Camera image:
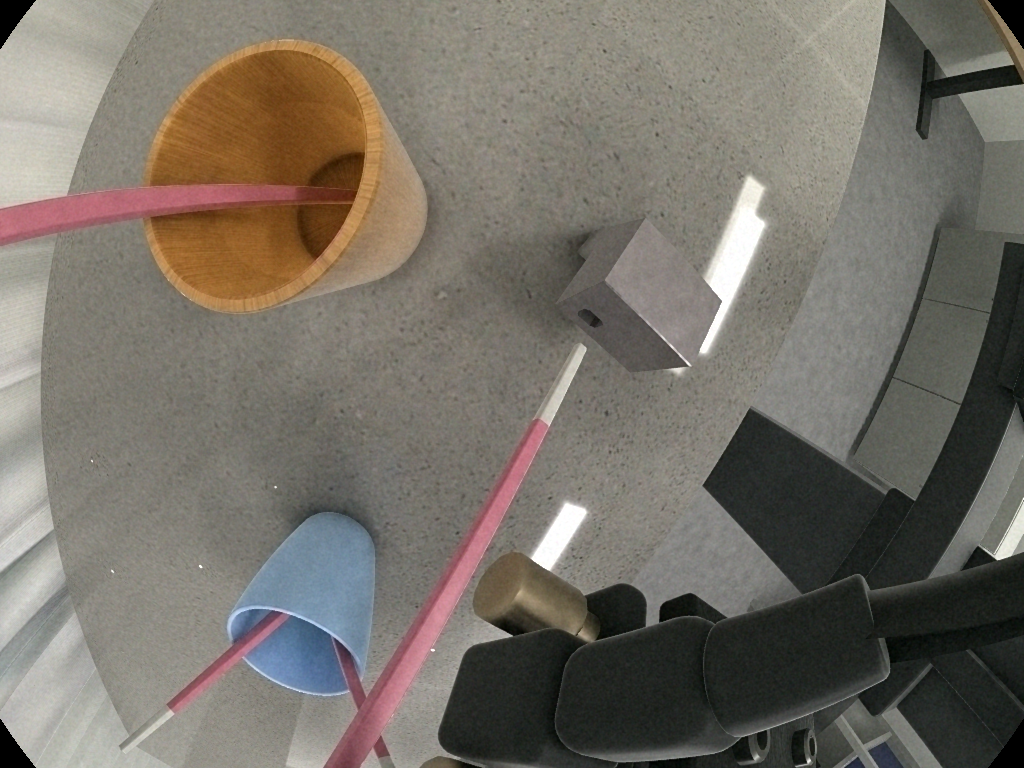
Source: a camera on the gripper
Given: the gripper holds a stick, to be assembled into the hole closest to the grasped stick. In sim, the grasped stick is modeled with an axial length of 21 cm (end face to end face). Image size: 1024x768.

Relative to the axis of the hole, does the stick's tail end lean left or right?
right
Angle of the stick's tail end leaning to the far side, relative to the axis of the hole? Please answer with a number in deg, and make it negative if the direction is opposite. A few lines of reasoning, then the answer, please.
If it were straight, the stick would be seen about 67° from end-on
It's seen about 52° from end-on
Its tail end leans 67 - 52 = 15° to the near side, so its leading end points to the far side
Answer: -15
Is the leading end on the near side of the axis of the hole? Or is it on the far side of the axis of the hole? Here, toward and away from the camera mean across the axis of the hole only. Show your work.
Leading end at (581, 345), hole at (589, 318)
Gap along the axis ≈ 14.7 mm
Pushed straight in, it lands at (598, 319)
Its miss has a component of 4.0 px to the near side
Scale that way ≈ 1.04 px/mm
Offset = 4.0 / 1.04 = 3.8 mm
Answer: near side
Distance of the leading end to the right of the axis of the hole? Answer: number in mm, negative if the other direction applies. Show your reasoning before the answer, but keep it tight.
Leading end at (581, 345), hole at (589, 318)
Gap along the axis ≈ 14.7 mm
Pushed straight in, it lands at (598, 319)
Its miss has a component of 7.7 px right
Scale that way ≈ 2.34 px/mm
Offset = 7.7 / 2.34 = 3.3 mm
Answer: 3.3
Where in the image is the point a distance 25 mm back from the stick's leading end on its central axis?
(557, 392)
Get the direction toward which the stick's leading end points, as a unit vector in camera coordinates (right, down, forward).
[0.45, -0.75, 0.48]
